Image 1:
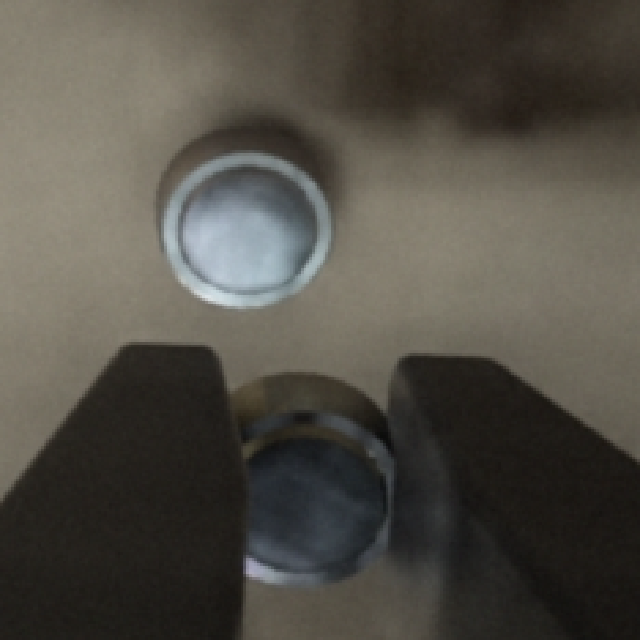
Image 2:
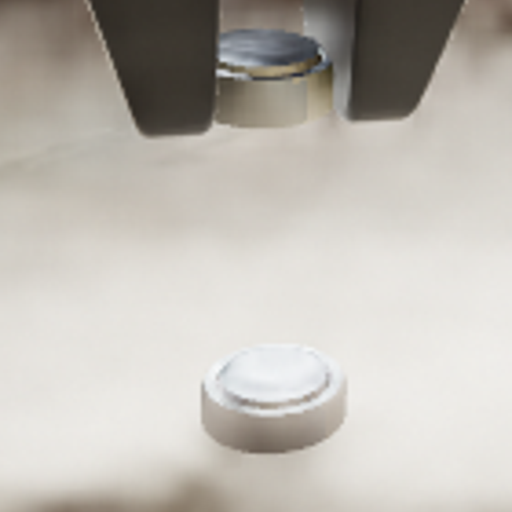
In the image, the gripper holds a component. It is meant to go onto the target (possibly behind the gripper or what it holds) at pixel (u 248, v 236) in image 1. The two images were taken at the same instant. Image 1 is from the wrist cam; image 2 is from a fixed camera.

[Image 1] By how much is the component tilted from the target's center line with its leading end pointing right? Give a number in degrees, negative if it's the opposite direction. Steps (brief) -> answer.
Leading end at (295, 460)
10 mm back along its center line: (323, 603)
If it were straight, that would be at (326, 599)
The difference has a component of 4.1 px left
At about 26.09 px/mm, that's 4.1 / 26.09 = 0.2 mm
Its tail end leans asin(0.2 / 10) = 1° that way, so its leading end points right
Answer: 1
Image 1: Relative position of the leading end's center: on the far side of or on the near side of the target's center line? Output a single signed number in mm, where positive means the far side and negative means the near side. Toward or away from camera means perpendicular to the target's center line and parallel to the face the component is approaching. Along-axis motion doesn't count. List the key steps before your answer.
Image 1: leading end at (295, 460), target at (248, 236)
Image 2: leading end at (261, 101), target at (274, 368)
Let g be the gap along the axis, d the offset away from image 1's camera, and s the offset to the right in image 1
s ≈ -0.1 mm
In image 1 it looks 9.4 mm out along the axis: 0.45 g + 0.89 d = 9.4
In image 2 it looks 15.6 mm out along the axis: 0.85 g + 0.47 d - 0.24 s = 15.6
Solving: g = 17.3 mm, d = 1.8 mm
Answer: 1.8
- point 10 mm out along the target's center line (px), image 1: (270, 336)
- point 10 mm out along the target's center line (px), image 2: (274, 225)
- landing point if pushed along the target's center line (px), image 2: (262, 354)
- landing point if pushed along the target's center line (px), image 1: (254, 270)
